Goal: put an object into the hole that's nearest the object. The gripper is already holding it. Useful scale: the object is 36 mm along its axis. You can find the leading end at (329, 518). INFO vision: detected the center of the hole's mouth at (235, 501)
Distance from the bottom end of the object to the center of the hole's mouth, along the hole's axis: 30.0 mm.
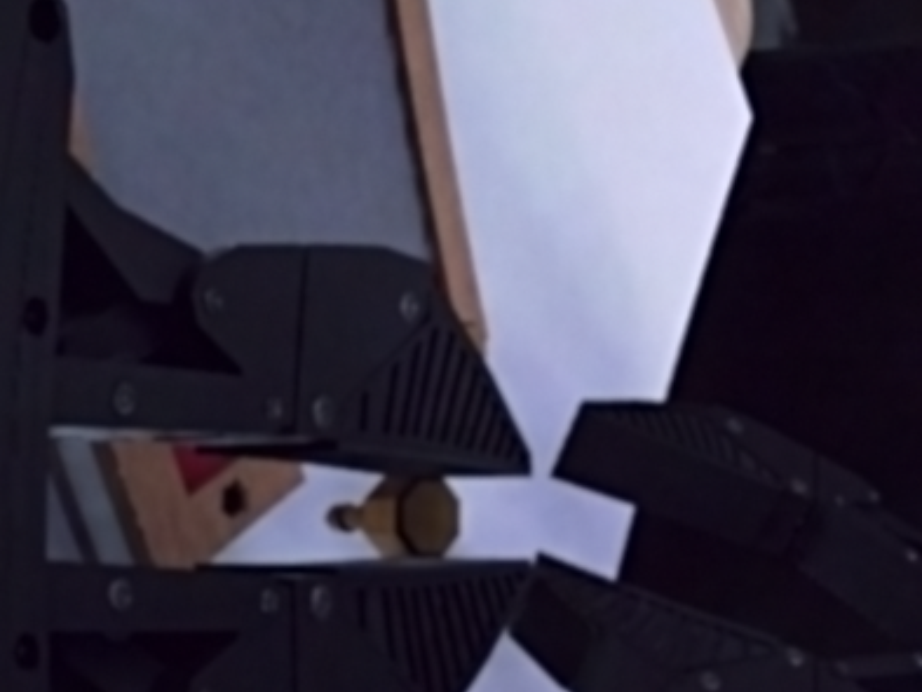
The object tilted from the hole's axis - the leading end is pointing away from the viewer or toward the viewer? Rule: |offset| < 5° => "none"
Away

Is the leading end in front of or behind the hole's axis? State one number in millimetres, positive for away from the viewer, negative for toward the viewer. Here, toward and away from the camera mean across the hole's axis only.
-2.8

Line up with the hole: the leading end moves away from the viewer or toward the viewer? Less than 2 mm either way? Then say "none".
Away

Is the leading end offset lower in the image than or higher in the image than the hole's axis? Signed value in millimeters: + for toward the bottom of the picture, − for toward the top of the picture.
2.9

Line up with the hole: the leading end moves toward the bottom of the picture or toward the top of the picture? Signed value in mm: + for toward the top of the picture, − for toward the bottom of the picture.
2.9
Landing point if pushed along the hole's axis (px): (226, 514)
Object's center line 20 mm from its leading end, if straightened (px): (406, 520)
